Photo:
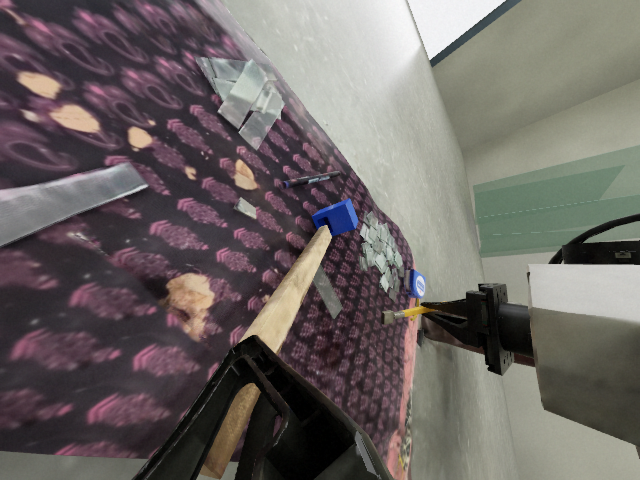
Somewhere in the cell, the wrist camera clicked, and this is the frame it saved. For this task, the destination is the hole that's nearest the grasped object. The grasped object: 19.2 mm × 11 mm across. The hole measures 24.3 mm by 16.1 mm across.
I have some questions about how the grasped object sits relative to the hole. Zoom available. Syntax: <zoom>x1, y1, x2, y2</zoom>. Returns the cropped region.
<zoom>270, 190, 370, 290</zoom>
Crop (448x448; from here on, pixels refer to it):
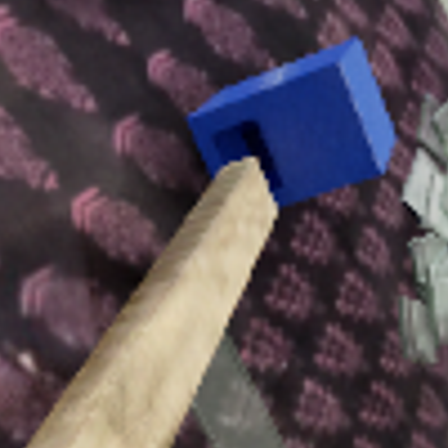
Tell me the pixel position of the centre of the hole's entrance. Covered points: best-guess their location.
(247, 160)
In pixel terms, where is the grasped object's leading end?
(250, 189)
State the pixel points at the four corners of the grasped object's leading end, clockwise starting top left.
(222, 166), (255, 155), (278, 213), (245, 222)
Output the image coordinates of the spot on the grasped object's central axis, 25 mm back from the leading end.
(232, 222)
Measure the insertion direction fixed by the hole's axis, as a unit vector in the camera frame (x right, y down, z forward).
[0.27, -0.36, 0.89]
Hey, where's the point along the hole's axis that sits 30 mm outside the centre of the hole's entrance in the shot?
(221, 191)
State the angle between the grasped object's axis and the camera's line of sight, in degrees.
24.1
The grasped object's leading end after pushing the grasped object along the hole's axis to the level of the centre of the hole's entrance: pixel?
(264, 171)
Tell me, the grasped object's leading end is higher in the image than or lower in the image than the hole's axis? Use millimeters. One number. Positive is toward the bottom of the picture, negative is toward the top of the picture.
+3.0
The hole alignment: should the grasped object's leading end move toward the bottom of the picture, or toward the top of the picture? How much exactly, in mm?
3.0 mm up
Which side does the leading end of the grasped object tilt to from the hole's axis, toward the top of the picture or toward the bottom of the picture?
Up
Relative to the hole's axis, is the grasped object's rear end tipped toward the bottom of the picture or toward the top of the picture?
Down
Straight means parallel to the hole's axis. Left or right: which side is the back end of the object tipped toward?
Right
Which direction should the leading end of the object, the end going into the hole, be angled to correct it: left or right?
right
